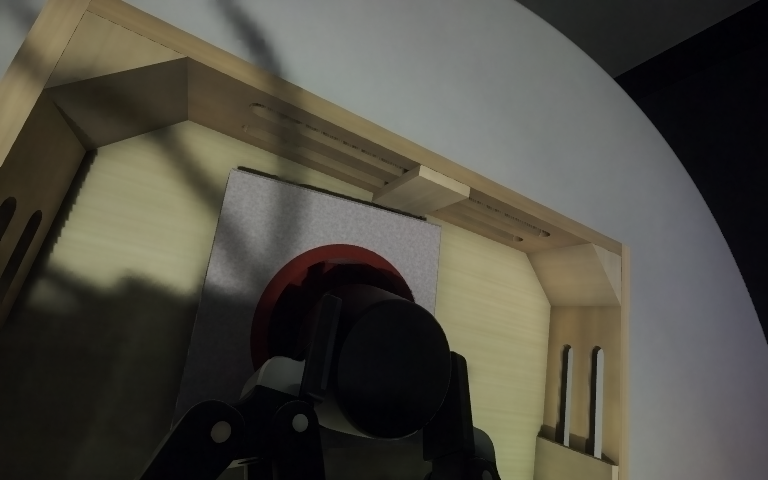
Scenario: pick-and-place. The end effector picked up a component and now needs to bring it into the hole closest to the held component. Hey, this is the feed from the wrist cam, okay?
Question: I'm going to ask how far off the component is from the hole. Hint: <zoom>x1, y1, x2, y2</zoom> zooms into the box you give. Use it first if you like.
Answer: <zoom>100, 120, 460, 480</zoom>
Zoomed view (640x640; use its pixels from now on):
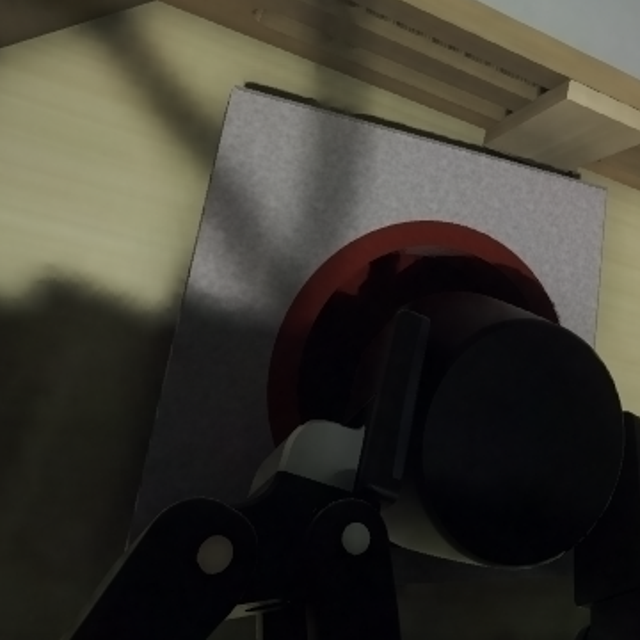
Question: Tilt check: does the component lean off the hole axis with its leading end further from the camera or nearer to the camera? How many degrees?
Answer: Further, 1 degree
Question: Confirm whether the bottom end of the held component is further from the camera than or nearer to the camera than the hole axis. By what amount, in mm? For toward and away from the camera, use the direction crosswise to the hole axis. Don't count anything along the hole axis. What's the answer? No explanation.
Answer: Further, 7.6 mm
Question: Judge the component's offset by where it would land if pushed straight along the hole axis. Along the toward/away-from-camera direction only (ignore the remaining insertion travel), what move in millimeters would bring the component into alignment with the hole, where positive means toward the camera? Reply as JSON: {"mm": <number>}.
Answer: {"mm": 7.6}
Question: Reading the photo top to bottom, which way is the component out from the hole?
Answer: Toward the bottom
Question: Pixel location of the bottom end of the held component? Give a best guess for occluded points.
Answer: (456, 416)
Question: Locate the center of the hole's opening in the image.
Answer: (434, 377)
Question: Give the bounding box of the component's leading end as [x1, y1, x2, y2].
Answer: [330, 291, 562, 550]
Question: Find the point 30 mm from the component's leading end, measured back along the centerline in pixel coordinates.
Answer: (512, 434)
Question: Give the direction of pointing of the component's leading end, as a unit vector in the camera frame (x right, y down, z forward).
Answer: [-0.45, 0.15, 0.88]
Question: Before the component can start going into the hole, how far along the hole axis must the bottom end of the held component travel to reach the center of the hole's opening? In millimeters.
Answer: 1.8 mm
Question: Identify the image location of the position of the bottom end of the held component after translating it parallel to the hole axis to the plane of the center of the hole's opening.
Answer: (453, 415)
